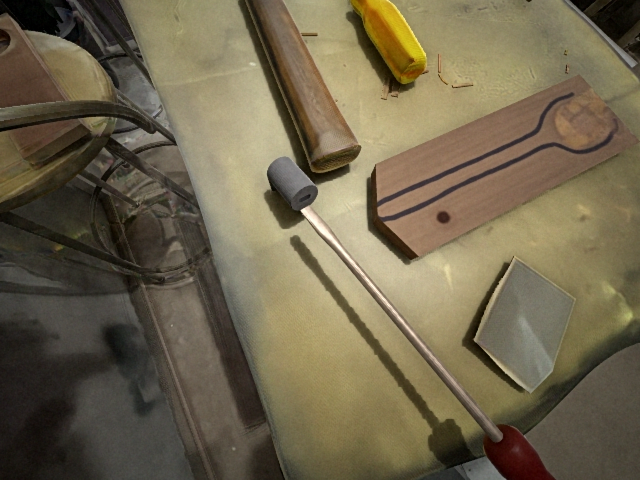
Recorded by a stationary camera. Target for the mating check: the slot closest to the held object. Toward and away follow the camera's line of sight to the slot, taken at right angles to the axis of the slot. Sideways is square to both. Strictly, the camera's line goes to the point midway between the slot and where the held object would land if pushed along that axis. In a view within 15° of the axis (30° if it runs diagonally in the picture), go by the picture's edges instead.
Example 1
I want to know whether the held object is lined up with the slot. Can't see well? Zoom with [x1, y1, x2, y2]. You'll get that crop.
[260, 150, 360, 250]
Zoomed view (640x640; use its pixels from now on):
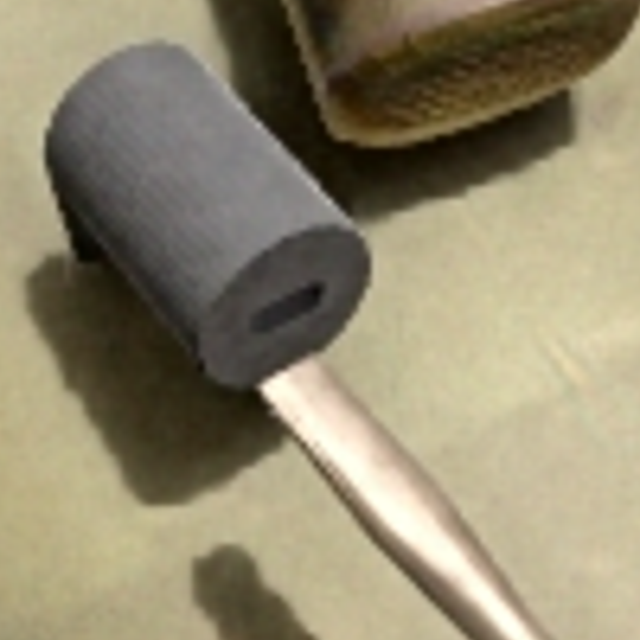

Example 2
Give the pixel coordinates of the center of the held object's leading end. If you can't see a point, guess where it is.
(287, 372)

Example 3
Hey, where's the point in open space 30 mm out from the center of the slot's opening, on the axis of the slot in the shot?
(464, 514)

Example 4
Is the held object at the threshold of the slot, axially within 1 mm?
no

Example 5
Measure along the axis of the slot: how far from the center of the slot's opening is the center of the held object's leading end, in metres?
0.010 m

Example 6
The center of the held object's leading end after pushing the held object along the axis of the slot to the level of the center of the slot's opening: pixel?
(232, 307)

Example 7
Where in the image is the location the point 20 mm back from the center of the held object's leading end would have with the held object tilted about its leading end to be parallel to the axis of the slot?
(409, 518)

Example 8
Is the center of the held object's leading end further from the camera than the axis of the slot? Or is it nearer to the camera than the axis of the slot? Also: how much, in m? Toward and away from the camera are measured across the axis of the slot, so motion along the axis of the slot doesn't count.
0.006 m nearer

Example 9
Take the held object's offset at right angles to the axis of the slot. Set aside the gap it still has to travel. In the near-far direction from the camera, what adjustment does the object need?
Move it farther from the camera.

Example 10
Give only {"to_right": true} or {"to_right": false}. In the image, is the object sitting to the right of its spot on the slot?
{"to_right": false}

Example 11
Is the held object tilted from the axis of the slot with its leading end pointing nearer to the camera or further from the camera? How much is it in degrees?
11° nearer

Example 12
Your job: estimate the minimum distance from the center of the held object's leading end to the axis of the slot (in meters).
0.008
